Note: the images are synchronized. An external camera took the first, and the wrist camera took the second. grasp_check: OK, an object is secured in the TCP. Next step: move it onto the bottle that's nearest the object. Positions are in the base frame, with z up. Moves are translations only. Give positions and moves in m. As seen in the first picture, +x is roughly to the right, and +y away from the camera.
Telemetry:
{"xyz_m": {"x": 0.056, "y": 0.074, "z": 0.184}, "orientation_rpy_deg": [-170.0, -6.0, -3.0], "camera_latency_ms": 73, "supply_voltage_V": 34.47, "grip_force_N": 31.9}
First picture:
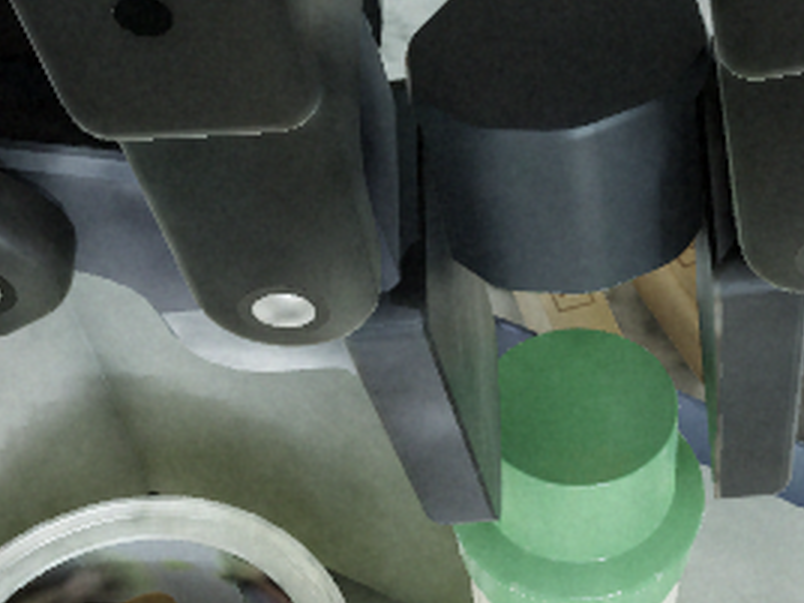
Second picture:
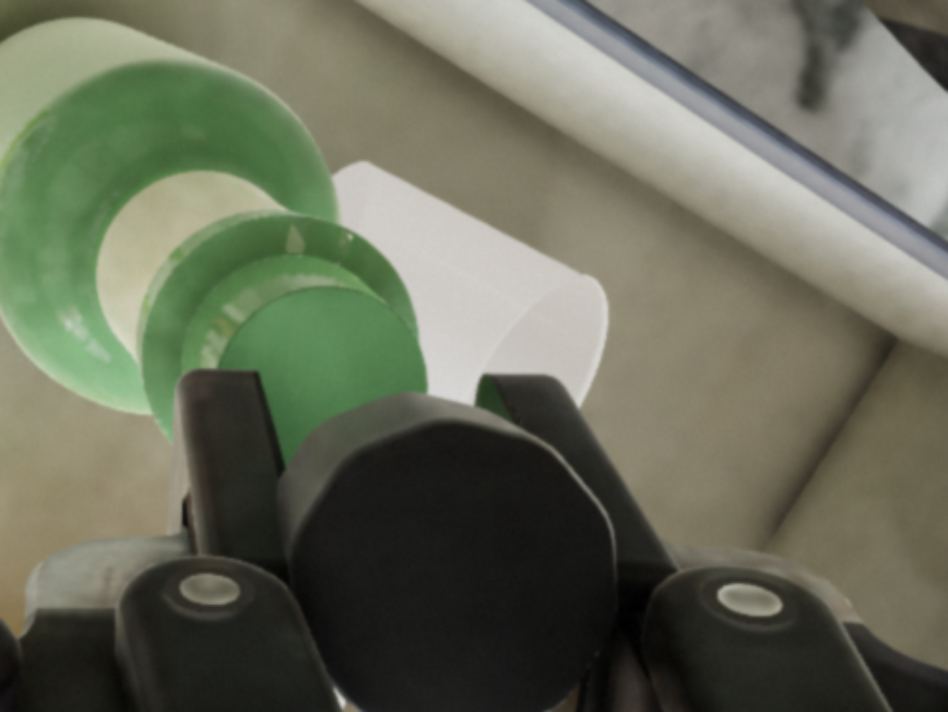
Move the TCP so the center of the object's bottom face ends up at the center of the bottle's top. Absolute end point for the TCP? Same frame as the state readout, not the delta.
{"x": 0.057, "y": 0.077, "z": 0.153}

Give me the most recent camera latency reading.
73 ms

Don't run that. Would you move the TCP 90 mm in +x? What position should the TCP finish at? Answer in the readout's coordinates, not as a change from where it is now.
{"x": 0.146, "y": 0.074, "z": 0.184}
